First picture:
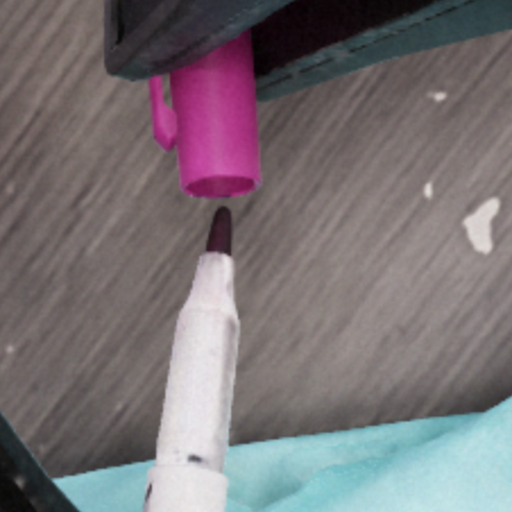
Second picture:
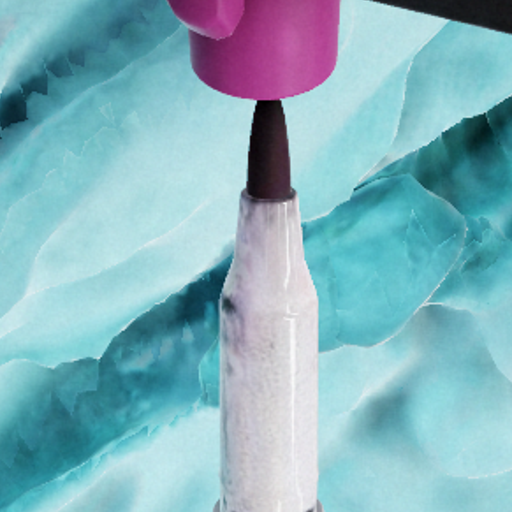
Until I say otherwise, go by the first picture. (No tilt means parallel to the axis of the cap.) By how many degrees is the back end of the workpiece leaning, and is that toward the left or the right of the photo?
11.1°, toward the left.

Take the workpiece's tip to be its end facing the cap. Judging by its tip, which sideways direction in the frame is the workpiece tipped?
Right

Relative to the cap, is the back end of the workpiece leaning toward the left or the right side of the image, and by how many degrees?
Toward the left side, 11.1 degrees

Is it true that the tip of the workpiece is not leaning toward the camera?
Yes
